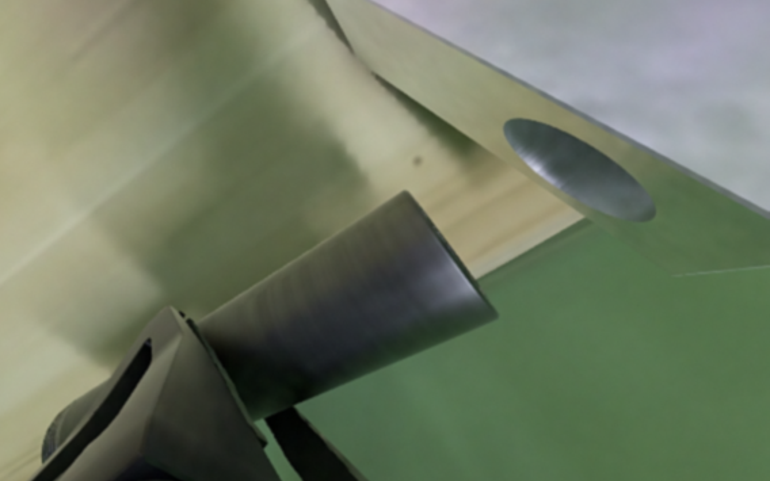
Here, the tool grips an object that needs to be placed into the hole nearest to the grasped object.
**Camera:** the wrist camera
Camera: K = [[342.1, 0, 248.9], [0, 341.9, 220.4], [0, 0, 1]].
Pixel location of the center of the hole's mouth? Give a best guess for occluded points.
(568, 168)
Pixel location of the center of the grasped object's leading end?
(451, 248)
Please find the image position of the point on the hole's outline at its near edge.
(596, 148)
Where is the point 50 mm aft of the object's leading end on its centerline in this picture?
(275, 341)
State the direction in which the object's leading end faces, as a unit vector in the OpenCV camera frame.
[0.73, -0.55, -0.41]
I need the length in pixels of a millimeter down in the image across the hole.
5.2
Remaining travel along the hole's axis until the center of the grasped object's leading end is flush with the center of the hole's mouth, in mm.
29.3 mm
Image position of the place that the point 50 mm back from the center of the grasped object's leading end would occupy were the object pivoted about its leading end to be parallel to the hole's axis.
(292, 377)
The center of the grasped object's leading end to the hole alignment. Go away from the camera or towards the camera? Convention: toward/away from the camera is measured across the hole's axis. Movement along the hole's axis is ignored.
Away
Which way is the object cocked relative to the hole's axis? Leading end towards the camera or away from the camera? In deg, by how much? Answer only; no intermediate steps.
Towards, 1.8°
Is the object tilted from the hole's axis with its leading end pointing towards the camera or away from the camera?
Towards
